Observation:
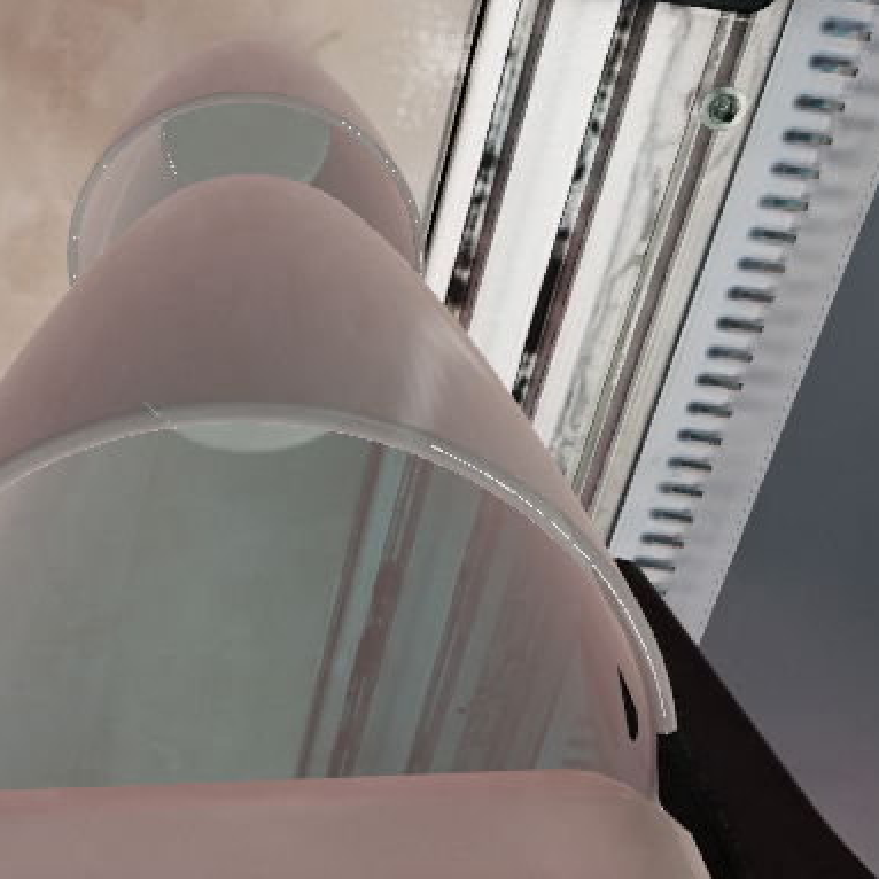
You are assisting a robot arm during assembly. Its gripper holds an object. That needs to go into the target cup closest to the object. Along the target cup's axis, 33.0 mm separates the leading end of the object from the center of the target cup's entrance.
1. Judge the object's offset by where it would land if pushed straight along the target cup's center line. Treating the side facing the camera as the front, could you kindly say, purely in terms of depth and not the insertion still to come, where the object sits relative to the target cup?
In front of it

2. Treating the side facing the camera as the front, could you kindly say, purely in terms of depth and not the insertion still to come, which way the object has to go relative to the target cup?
Toward the back
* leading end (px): (249, 315)
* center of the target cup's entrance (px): (244, 266)
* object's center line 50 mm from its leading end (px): (249, 446)
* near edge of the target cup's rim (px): (244, 100)
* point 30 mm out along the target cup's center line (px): (244, 326)
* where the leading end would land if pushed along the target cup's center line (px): (249, 250)
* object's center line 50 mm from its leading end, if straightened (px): (250, 461)
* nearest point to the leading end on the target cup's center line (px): (244, 333)
